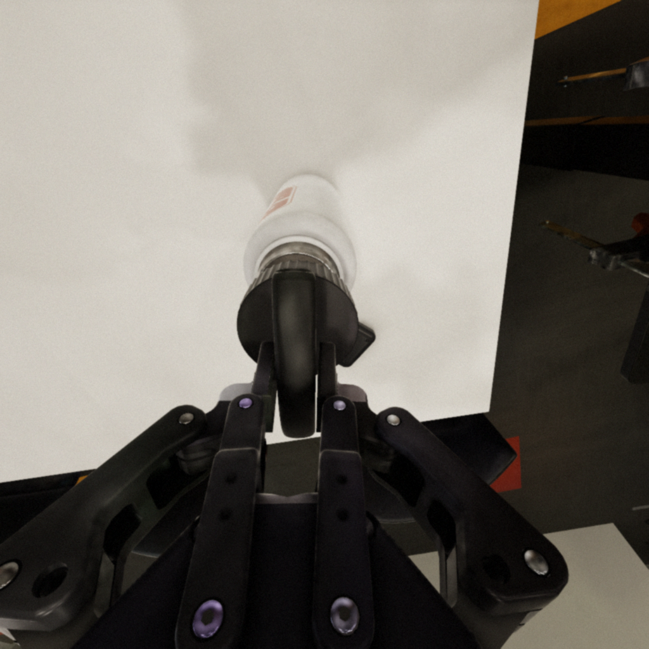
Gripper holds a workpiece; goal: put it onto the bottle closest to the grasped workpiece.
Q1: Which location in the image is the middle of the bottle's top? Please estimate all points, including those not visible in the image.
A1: [297, 291]

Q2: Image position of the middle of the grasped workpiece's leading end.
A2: [299, 312]

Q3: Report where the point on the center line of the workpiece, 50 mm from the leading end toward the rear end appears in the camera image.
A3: [297, 360]

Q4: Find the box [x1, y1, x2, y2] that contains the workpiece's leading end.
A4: [244, 259, 353, 356]

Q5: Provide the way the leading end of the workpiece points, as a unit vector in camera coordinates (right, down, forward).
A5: [-0.05, -0.51, 0.86]

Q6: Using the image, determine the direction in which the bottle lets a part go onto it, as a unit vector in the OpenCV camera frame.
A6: [-0.01, -0.55, 0.83]

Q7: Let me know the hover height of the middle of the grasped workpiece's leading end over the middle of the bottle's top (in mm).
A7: 26.8 mm

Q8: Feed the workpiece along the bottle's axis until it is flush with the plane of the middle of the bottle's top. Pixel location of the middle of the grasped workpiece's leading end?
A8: [301, 292]

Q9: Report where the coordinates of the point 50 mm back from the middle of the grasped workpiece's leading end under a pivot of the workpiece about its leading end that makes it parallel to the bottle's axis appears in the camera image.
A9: [293, 365]

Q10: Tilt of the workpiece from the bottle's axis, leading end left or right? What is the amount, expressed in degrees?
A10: left, 1.6°

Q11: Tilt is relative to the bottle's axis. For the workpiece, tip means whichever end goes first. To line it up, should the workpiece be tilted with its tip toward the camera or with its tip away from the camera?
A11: Tilt it 3.3° with its tip toward the camera.

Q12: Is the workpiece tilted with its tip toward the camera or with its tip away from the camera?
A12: It's tilted 3.3° with its tip away from the camera.

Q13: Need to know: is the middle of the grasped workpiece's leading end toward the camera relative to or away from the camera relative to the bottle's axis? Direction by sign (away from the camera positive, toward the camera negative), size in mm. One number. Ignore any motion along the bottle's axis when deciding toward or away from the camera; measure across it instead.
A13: 0.2
